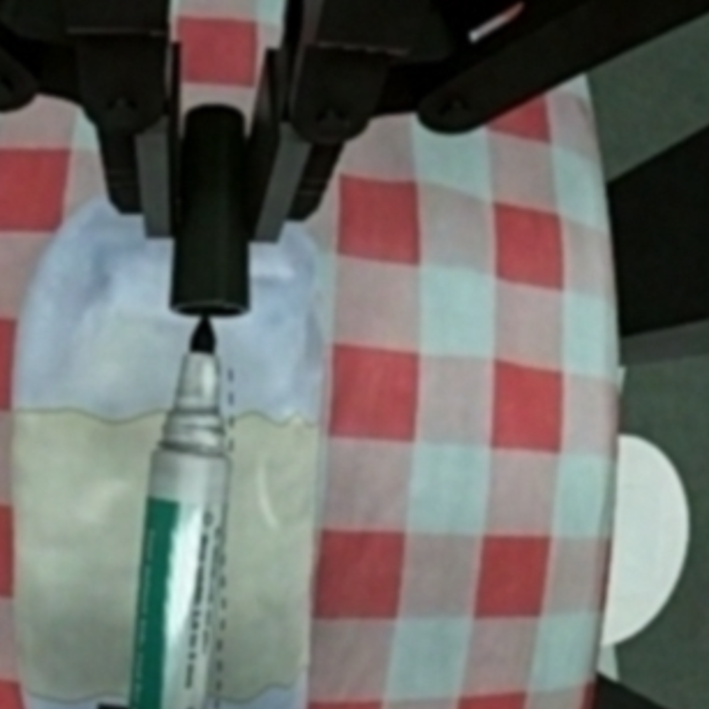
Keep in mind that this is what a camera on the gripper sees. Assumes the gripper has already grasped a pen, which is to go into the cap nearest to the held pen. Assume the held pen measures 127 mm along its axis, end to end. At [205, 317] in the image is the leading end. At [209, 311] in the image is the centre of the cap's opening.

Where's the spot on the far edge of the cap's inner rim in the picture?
[209, 316]
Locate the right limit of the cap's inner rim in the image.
[241, 312]
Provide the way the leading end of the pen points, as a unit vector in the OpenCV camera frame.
[0.10, -0.99, 0.03]
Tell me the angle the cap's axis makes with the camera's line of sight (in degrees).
79°
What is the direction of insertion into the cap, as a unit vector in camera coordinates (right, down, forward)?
[0.02, -1.00, 0.01]
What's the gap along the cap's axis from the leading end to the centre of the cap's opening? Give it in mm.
1.7 mm
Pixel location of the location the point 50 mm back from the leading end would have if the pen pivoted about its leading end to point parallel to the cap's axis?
[199, 572]
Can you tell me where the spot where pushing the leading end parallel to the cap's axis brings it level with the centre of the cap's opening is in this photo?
[205, 309]
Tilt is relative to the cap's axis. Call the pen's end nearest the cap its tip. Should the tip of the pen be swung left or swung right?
It should be swung left.
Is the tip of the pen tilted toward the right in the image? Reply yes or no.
yes
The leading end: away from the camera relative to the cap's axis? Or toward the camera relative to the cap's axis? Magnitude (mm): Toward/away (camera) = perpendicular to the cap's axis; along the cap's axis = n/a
Hard to tell from this view: somewhere between 7.0 mm toward and 4.0 mm away. A closer look or another angle would help.
